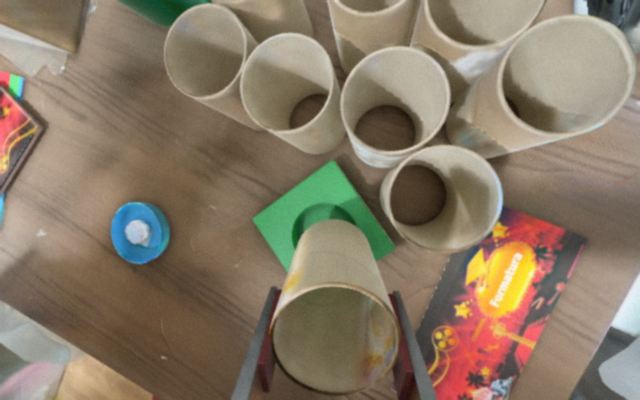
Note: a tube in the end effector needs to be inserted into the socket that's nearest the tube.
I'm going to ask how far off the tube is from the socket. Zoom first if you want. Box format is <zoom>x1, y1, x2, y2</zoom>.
<zoom>210, 130, 430, 350</zoom>
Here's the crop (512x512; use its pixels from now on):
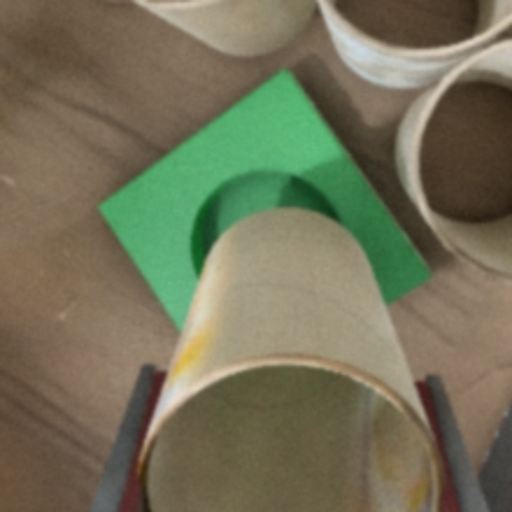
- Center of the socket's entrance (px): (266, 248)
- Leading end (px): (287, 289)
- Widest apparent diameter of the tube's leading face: 172 px
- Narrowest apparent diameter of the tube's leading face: 159 px
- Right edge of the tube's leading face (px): (373, 288)
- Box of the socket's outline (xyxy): [191, 170, 345, 326]
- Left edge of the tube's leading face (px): (201, 291)
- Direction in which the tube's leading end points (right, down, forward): [0.05, -0.22, 0.98]
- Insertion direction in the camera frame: [0.19, -0.04, 0.98]

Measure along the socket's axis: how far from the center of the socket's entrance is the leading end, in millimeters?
Can't tell exactly from nearly end-on: about 16 to 41 mm. A side view would help.
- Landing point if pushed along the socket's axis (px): (294, 276)

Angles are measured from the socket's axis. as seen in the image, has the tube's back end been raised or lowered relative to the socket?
it's been lowered.

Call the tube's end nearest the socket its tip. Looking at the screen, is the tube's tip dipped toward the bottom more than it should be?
No

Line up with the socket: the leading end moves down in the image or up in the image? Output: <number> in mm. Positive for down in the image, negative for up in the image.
-11

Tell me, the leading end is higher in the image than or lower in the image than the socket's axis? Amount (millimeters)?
Lower, 11 mm

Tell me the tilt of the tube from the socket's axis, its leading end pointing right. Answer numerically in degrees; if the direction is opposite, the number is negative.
-8
